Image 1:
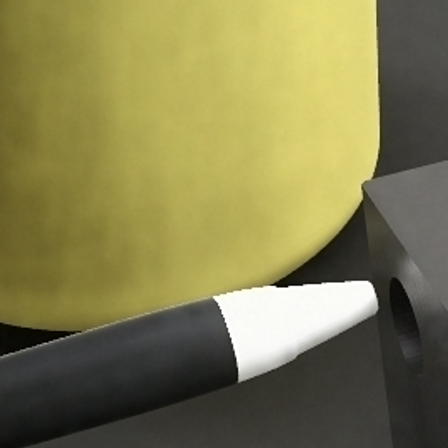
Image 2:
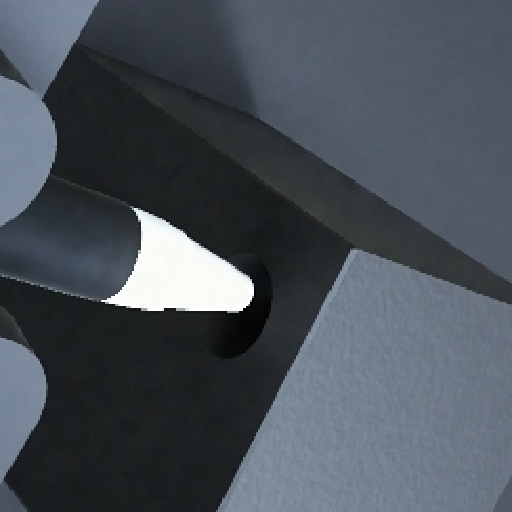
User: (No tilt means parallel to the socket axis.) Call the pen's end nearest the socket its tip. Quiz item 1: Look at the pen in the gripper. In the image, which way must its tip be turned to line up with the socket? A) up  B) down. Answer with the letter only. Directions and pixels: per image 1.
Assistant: B

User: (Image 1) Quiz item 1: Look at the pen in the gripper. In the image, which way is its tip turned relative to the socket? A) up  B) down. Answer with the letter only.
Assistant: A

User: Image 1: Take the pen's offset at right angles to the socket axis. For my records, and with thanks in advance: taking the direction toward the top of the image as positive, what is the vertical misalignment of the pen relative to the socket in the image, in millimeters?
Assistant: +4.4 mm
